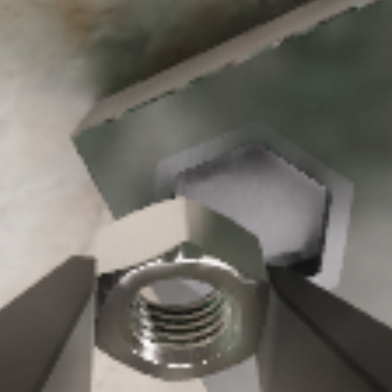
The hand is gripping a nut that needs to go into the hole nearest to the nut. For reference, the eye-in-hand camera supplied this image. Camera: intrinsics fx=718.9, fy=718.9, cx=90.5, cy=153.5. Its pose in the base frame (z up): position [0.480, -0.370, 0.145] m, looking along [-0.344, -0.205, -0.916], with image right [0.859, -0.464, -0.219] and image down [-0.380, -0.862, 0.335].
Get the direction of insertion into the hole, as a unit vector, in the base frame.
[0.00, 0.00, -1.00]

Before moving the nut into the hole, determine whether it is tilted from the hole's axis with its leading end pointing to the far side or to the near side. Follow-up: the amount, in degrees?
11° to the near side

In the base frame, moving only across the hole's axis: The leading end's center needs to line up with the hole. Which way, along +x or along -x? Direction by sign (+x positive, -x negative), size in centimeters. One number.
0.8

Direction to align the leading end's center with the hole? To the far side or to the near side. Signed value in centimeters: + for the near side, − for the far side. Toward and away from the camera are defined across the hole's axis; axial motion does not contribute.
-0.3

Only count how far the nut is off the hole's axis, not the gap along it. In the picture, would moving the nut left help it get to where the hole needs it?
No

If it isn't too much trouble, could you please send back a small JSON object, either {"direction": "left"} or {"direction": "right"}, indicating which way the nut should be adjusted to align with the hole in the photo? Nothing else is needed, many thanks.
{"direction": "right"}

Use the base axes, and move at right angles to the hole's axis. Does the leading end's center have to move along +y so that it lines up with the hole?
no

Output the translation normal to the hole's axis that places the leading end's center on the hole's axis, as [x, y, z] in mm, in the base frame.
[7.9, -7.9, 0.0]

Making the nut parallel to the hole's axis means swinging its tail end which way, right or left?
left

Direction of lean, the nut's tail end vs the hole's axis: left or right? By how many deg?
10° right

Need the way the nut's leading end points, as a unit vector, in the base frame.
[-0.05, 0.25, -0.97]

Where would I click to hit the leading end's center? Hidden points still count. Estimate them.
(175, 264)

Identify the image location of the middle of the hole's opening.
(247, 224)

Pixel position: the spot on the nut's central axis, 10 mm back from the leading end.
(178, 310)

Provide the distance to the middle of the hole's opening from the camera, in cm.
13.4 cm

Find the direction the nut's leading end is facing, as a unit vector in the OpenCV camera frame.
[0.05, -0.52, 0.85]

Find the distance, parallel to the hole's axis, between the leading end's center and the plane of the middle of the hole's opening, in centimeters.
2.3 cm

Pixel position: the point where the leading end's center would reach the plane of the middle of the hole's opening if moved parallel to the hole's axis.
(189, 203)
